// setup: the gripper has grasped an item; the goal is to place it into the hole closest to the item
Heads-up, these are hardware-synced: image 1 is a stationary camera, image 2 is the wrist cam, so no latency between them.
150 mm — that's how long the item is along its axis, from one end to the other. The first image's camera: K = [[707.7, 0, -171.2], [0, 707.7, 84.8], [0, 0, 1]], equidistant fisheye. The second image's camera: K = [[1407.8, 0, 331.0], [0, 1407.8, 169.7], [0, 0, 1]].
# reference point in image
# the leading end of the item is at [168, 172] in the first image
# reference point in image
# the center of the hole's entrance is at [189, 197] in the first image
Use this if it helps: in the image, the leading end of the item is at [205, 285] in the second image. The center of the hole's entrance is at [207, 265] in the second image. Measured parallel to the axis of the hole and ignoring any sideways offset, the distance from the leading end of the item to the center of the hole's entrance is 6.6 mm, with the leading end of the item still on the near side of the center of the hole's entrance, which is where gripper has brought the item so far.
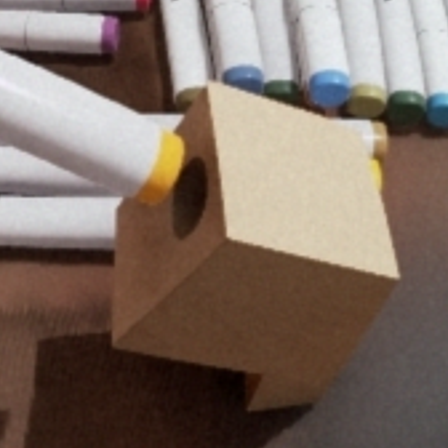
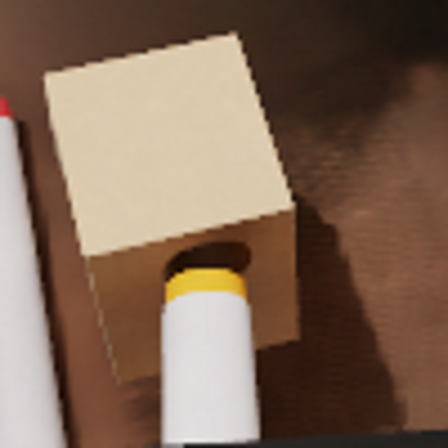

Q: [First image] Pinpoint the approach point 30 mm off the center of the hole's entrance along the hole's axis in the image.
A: [51, 161]
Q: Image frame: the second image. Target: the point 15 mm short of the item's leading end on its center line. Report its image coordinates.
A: [208, 358]
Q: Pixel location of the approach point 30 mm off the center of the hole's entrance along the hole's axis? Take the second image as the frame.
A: [247, 405]
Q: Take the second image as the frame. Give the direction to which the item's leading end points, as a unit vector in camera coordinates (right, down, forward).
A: [-0.09, -0.79, 0.60]
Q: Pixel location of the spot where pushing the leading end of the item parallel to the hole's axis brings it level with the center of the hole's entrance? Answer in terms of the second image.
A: [197, 256]
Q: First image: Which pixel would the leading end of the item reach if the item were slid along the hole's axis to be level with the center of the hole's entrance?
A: [197, 180]
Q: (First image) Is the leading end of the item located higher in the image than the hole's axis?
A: yes
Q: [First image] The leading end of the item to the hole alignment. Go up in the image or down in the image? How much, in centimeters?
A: 0.38 cm down
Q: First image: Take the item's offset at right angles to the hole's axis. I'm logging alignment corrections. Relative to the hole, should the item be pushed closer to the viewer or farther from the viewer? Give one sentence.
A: It should be pushed farther from the viewer.
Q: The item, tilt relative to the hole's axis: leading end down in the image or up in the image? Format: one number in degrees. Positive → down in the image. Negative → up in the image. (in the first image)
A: 9
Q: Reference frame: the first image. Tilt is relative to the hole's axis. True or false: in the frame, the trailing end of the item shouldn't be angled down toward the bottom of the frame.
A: False
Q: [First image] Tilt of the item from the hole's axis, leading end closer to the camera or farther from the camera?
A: closer
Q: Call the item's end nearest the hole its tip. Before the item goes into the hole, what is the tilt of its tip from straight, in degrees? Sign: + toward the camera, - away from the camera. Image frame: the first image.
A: +7°
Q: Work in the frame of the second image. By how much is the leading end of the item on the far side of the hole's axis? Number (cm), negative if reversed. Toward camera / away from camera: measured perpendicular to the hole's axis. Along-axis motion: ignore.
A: -0.39
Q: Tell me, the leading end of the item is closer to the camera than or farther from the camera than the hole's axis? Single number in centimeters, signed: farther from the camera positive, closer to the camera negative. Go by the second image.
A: -0.39
